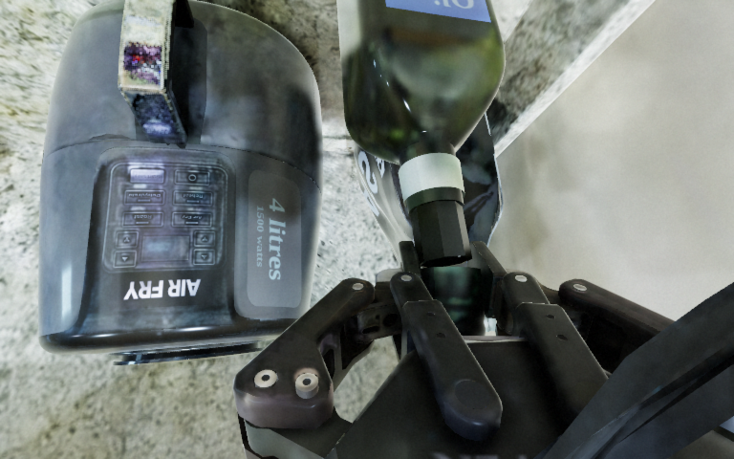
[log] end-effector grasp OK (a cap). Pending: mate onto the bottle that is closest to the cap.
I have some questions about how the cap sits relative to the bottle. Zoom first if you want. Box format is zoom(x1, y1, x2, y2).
zoom(400, 220, 520, 340)
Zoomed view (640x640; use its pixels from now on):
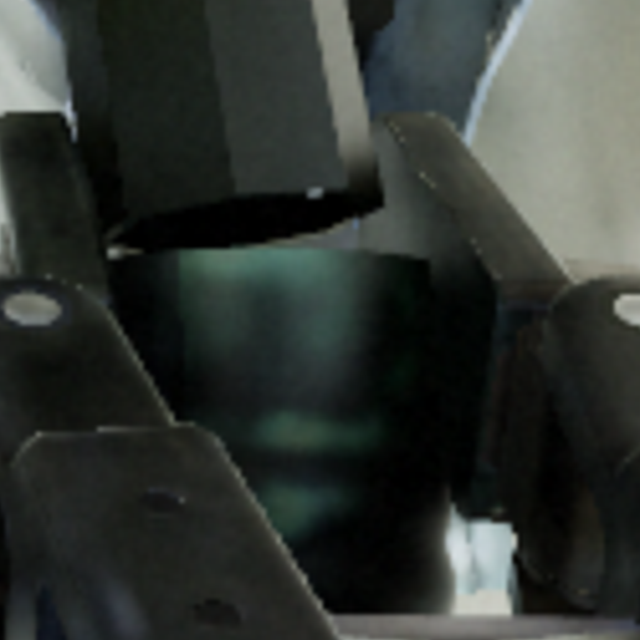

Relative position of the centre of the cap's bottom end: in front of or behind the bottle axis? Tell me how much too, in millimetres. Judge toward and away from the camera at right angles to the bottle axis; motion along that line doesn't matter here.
Hard to tell from this view: probably between 4 mm in front and 6 mm behind. I'd look again from closer, or from another side.

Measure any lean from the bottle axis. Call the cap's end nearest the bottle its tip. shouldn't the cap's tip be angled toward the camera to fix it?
no

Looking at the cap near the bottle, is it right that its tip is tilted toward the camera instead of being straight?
Yes

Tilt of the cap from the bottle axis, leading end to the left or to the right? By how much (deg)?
Right, 7°

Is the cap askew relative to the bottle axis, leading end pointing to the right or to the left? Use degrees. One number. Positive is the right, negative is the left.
7
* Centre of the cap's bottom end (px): (246, 268)
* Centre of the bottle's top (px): (235, 225)
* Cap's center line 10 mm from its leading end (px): (251, 384)
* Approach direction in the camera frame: [-0.08, -0.94, 0.32]
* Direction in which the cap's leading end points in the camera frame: [0.01, -0.97, 0.24]
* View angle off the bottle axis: 79°
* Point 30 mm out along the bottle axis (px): (293, 577)
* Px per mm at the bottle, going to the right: 11.6
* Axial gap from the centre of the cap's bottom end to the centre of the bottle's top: 4 mm
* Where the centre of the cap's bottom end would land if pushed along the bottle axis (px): (238, 224)
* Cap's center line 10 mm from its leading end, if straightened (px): (265, 383)
